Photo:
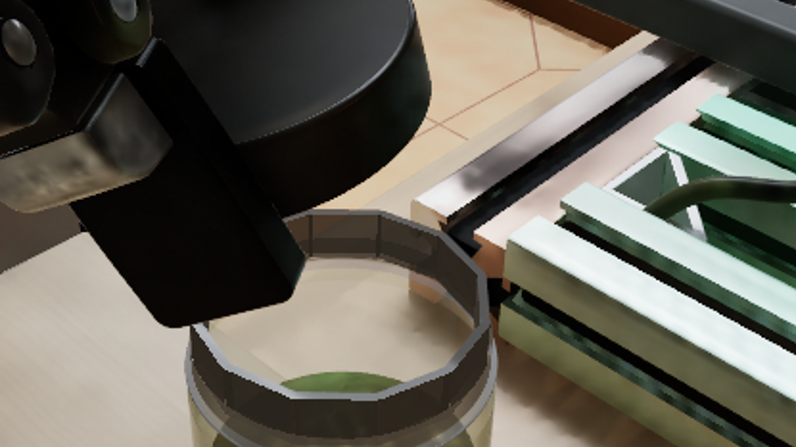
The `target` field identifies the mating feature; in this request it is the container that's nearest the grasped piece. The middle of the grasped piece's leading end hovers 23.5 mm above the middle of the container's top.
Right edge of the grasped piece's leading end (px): x=432, y=83
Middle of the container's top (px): x=339, y=297
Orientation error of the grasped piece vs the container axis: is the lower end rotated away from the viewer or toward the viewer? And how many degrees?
0 degrees
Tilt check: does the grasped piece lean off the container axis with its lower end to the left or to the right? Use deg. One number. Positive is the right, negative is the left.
12
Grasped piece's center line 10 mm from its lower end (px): x=239, y=60
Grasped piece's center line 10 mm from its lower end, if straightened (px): x=254, y=58
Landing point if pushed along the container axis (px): x=264, y=249
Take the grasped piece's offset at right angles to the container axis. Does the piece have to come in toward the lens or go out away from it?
in
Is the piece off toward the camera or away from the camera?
away from the camera
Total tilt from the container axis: 12 degrees
